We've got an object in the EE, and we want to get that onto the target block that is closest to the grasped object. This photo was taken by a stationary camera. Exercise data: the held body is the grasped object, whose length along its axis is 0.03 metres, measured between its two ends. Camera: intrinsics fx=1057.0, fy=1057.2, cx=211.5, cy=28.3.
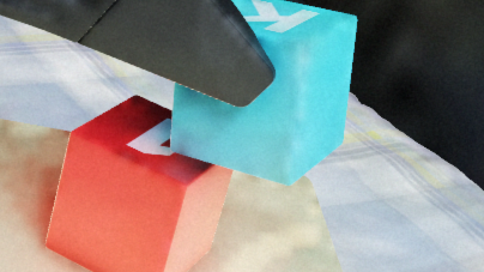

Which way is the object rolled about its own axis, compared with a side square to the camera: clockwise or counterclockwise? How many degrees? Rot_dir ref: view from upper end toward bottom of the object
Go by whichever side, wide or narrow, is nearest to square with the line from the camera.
Clockwise, 24.9°

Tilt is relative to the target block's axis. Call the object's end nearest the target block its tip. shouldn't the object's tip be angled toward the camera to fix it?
no

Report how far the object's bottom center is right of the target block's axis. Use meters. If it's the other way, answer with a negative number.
+0.022

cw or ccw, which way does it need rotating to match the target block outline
ccw

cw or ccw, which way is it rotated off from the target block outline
cw

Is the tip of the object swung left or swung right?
It's swung right.

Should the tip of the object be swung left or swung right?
It should be swung left.

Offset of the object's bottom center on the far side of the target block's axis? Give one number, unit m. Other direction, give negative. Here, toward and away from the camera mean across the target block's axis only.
-0.001

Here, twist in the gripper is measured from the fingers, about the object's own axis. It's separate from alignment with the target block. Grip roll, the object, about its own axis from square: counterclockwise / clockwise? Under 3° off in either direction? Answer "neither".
Clockwise
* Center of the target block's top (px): (158, 135)
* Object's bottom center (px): (258, 148)
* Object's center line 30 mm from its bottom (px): (270, 17)
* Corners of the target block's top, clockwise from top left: (68, 130), (135, 92), (243, 140), (186, 186)
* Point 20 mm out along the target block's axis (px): (179, 55)
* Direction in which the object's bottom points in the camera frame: [-0.07, 0.95, 0.29]
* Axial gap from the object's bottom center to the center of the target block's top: 0.004 m
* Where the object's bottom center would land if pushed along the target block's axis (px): (253, 163)
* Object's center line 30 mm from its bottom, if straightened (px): (294, 25)
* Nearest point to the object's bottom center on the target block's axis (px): (162, 120)
